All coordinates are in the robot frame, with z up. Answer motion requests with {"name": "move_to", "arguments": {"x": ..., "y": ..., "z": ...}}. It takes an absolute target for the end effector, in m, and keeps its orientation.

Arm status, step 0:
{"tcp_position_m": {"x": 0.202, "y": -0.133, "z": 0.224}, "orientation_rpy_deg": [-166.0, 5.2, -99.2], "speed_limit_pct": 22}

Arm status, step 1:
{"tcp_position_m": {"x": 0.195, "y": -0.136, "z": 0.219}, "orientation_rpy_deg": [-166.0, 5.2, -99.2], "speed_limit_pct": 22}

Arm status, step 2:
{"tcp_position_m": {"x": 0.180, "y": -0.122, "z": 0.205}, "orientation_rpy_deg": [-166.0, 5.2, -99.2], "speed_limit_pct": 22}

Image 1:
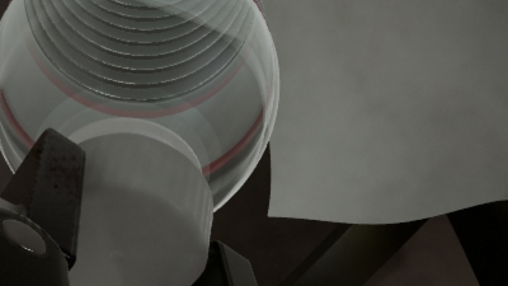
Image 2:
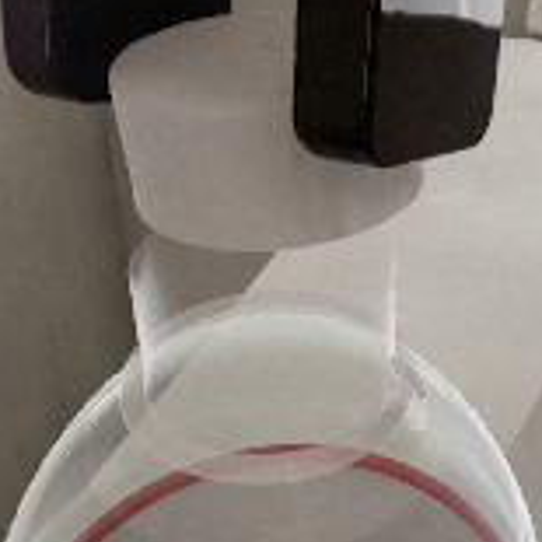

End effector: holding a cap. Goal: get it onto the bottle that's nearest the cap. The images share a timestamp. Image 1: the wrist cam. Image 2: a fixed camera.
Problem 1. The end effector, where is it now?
{"x": 0.180, "y": -0.122, "z": 0.205}
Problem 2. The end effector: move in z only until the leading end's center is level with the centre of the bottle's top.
{"name": "move_to", "arguments": {"x": 0.180, "y": -0.122, "z": 0.188}}
